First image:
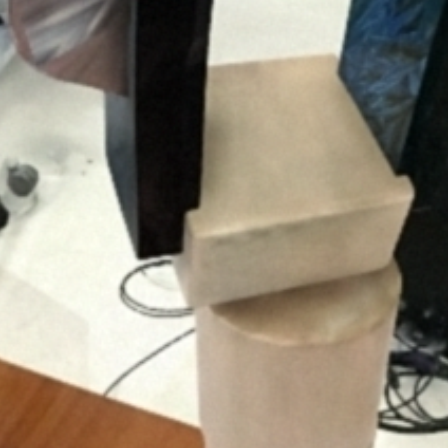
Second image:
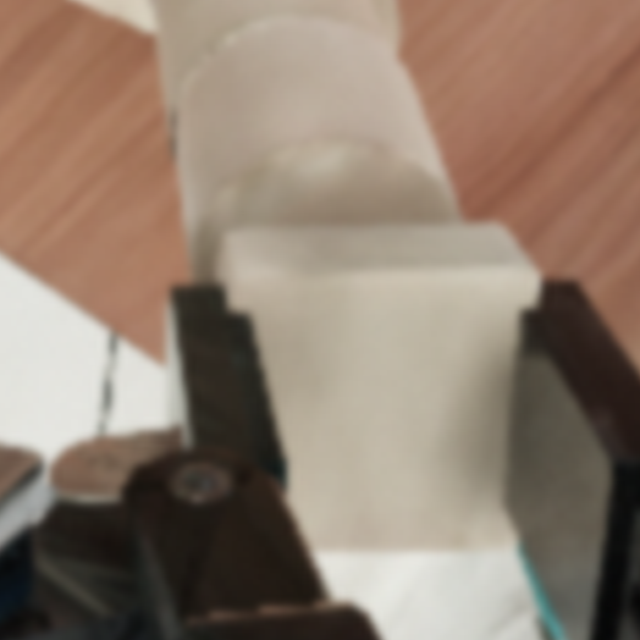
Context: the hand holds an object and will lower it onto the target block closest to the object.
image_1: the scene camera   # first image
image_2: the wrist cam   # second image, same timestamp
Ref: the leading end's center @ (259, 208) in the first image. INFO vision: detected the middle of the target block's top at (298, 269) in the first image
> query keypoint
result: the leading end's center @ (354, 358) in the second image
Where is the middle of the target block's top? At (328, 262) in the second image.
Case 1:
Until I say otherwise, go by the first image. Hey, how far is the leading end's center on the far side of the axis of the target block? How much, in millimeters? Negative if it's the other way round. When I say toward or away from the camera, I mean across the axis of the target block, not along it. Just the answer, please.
7.4
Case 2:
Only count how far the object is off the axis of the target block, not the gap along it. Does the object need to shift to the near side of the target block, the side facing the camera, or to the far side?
near
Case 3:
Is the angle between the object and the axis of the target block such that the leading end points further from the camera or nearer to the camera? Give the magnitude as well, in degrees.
11.5° further
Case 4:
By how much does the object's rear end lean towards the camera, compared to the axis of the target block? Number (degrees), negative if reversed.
11.5
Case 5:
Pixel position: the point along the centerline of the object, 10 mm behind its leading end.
(268, 156)
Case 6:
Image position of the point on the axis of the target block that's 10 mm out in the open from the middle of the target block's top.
(303, 209)
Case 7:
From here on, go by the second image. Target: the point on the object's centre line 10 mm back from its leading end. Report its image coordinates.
(370, 398)
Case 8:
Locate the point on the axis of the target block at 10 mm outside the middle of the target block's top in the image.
(342, 315)
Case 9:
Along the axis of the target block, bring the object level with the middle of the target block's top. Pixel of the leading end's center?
(348, 333)
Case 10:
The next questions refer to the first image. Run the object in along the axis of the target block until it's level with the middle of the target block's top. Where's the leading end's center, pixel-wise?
(258, 234)
